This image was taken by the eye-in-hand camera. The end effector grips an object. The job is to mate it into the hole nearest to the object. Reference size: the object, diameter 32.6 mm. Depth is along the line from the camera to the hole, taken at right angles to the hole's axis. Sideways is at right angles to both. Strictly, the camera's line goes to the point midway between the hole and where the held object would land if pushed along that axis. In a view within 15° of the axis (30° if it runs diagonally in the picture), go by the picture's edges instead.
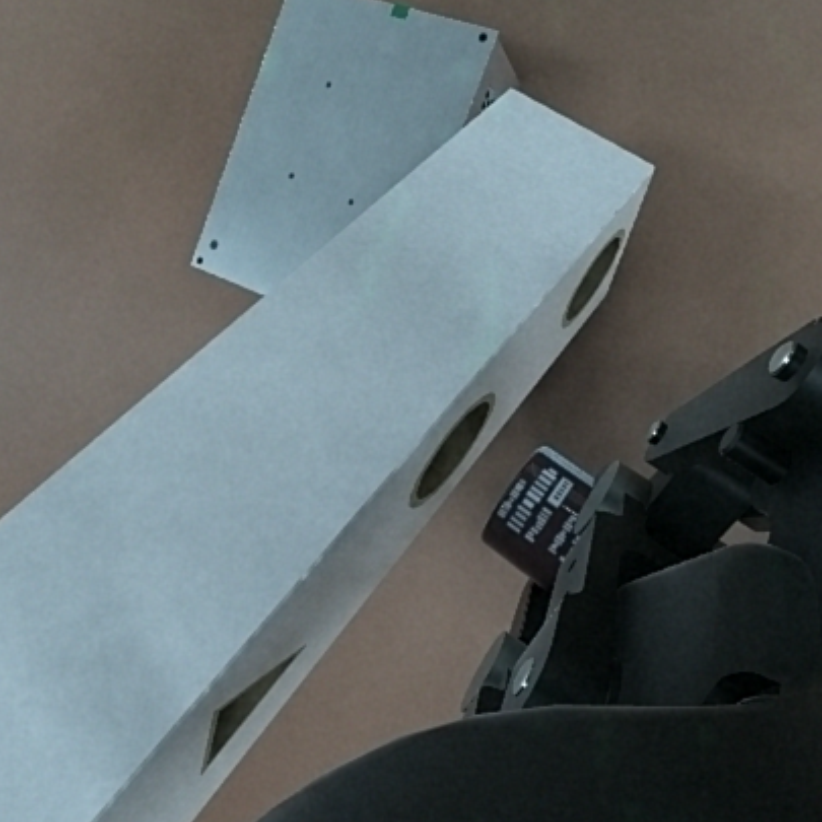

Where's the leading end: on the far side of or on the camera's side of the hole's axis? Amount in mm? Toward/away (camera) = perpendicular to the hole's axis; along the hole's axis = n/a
Can't tell exactly from this view: probably between 6 mm to the camera's side and 7 mm to the far side. I'd look again from closer, or from another side.

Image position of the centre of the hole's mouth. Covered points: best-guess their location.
[454, 450]

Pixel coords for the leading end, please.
[512, 491]

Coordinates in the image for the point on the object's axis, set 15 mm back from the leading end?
[555, 522]

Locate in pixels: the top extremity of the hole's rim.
[488, 402]

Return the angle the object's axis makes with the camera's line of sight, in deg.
84.0

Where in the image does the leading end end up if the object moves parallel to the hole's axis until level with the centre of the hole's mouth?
[456, 451]

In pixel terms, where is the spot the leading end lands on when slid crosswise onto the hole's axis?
[510, 491]

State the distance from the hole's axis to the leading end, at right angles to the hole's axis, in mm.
3
